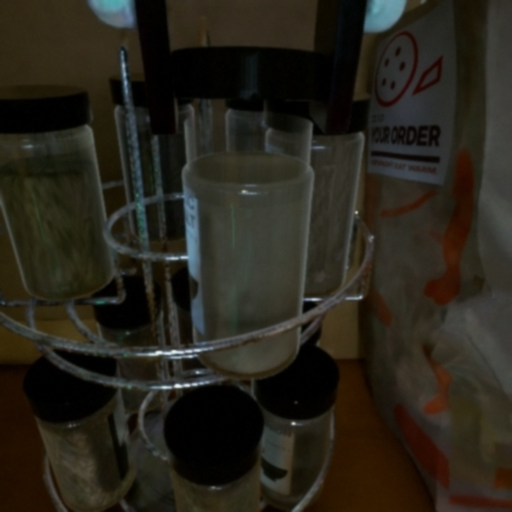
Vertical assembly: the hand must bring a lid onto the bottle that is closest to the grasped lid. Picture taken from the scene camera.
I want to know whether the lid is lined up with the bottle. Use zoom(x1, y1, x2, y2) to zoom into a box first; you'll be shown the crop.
zoom(130, 0, 350, 220)
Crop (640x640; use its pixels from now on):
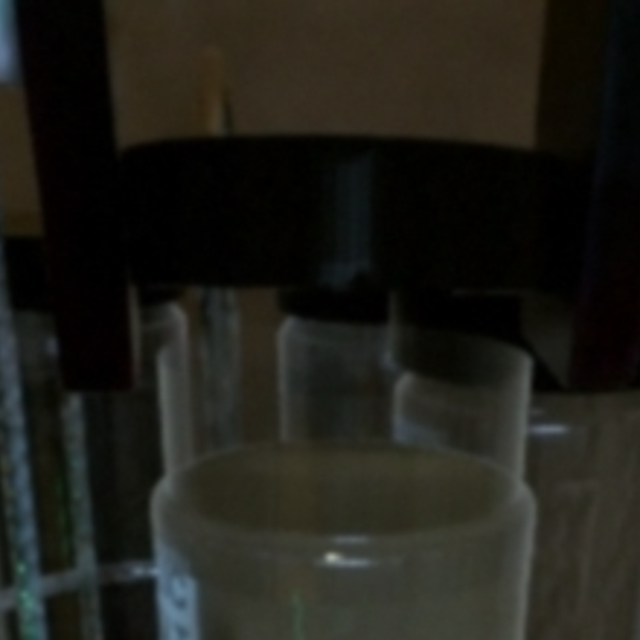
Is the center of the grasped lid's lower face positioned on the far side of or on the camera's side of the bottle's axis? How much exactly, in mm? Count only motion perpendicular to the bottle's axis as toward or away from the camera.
0.1 mm to the far side
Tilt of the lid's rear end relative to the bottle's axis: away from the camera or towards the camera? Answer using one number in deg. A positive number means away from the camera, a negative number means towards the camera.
8
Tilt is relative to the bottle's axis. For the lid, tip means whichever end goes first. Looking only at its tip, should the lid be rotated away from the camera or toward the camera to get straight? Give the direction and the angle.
Away from the camera, 8°
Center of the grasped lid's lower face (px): (342, 288)
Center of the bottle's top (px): (343, 481)
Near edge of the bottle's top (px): (343, 545)
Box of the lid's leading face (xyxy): [121, 285, 561, 293]
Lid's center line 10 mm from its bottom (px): (343, 183)
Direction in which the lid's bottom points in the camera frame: [-0.02, 0.93, 0.36]
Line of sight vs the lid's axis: 90°
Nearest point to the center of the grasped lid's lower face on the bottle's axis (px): (344, 288)
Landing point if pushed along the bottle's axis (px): (341, 481)
